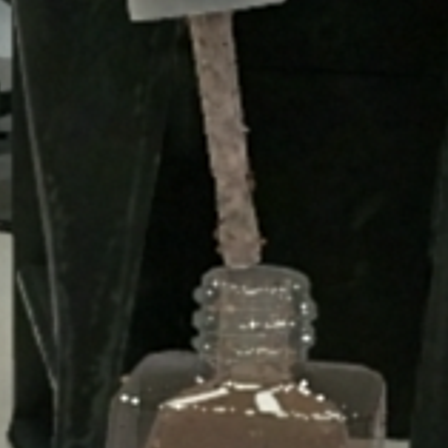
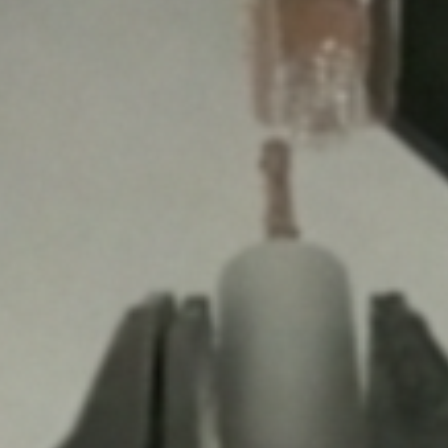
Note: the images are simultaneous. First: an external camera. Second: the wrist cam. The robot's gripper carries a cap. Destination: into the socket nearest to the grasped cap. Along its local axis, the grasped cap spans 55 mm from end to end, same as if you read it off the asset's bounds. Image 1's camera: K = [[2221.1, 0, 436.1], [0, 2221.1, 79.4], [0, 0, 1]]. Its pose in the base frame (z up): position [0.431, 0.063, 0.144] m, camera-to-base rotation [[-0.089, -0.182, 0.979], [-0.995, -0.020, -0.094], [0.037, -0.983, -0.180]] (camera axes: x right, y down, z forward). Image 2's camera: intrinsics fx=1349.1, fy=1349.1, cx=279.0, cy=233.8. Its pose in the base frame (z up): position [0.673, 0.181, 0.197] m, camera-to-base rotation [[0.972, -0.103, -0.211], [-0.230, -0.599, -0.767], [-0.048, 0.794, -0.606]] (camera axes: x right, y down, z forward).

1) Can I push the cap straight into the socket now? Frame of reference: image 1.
No. Swing the cap's tail end 9° right and 7° closer to the camera, pivoting on its leading end. Shift the cap 0.9 mm right and 5.2 mm farther from the camera. Then push it straight in.
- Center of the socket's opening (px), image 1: (255, 278)
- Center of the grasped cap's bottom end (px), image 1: (246, 268)
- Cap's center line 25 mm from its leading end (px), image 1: (212, 9)
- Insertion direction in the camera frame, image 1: [-0.04, 0.98, 0.18]
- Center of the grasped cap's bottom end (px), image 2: (274, 146)
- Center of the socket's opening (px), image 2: (318, 131)
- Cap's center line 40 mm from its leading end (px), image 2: (288, 394)
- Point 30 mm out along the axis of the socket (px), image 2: (310, 335)
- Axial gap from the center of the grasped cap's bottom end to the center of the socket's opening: 2.5 mm
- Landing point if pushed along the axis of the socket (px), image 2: (275, 131)
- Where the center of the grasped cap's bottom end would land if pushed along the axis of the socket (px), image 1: (246, 293)
